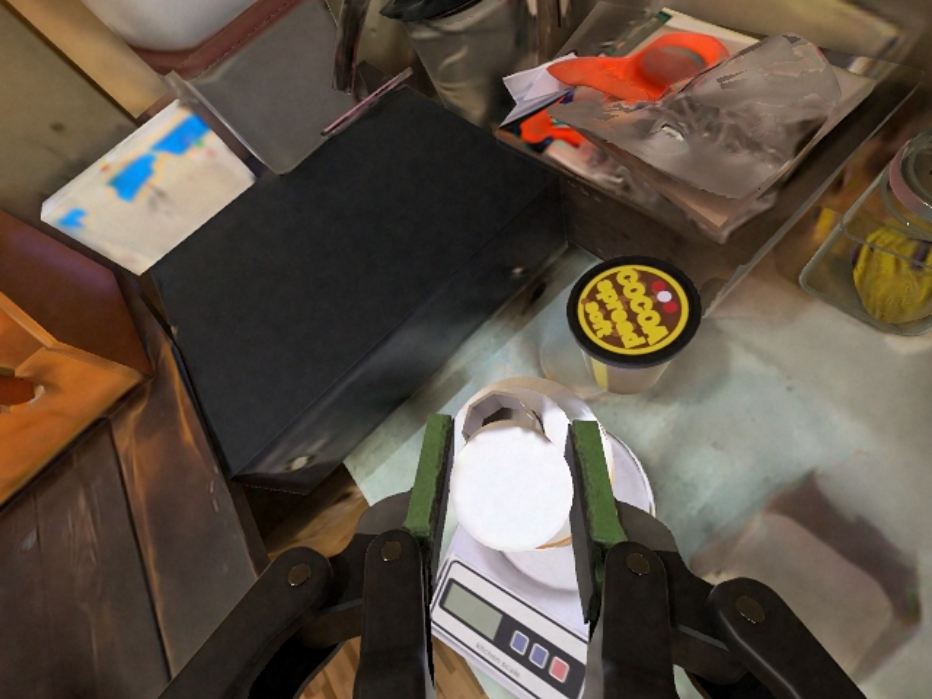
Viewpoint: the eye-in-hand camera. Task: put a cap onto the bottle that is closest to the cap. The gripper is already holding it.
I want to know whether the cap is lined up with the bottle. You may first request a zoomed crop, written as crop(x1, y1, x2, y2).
crop(360, 340, 650, 630)
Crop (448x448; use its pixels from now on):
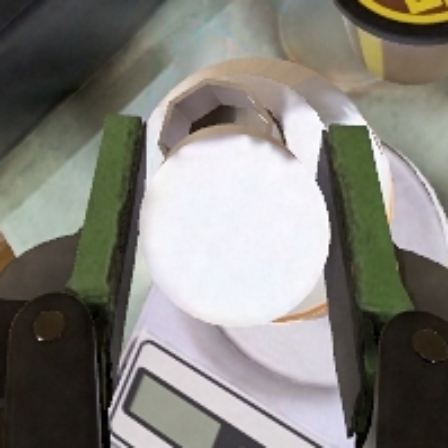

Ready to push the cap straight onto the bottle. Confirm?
Not yet. Swing the cap's top 10.6 deg left and 20.7 deg up in the image, pivoting on its bottom. Shift the cap 5 mm left and 17 mm up in the image. Then slide it straight on.

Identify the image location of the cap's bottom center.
(231, 205)

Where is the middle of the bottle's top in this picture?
(214, 133)

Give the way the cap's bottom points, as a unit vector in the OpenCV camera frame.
[0.09, 0.08, 0.99]

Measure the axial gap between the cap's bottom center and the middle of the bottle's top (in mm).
8 mm

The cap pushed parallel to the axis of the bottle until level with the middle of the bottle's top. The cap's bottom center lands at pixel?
(238, 211)
